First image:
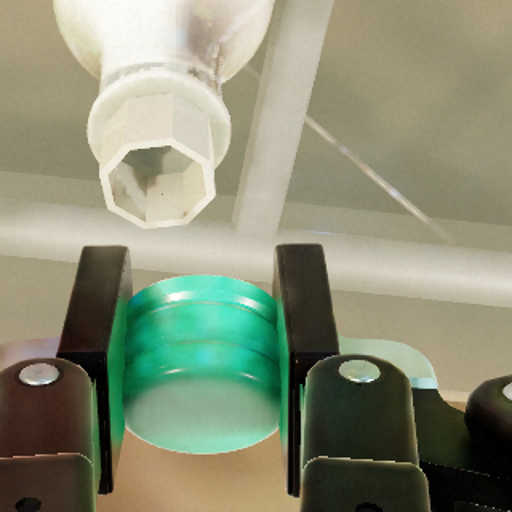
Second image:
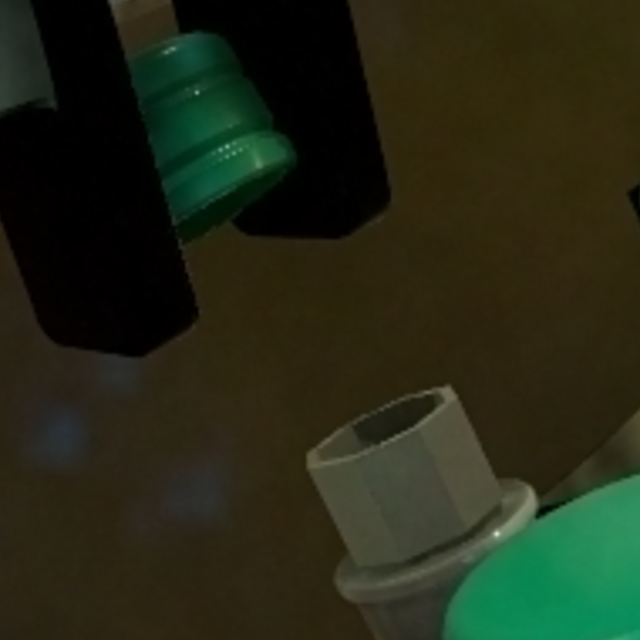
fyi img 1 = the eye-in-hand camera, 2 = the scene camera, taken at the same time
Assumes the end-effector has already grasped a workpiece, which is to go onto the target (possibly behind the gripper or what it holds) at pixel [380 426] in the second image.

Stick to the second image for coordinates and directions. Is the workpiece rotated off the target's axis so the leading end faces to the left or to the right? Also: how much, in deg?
right, 5°
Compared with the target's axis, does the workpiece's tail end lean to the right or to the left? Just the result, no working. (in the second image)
left
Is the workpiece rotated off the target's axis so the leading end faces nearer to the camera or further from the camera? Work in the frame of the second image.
nearer
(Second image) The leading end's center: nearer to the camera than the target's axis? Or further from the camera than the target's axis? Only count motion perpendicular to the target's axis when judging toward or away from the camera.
nearer
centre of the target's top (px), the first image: (157, 185)
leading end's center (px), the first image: (201, 322)
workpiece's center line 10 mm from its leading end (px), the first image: (202, 378)
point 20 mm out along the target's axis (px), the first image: (154, 264)
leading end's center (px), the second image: (202, 222)
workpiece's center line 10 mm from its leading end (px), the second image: (155, 143)
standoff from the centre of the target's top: 30.1 mm
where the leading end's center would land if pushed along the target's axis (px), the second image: (321, 458)
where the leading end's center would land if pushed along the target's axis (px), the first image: (199, 198)
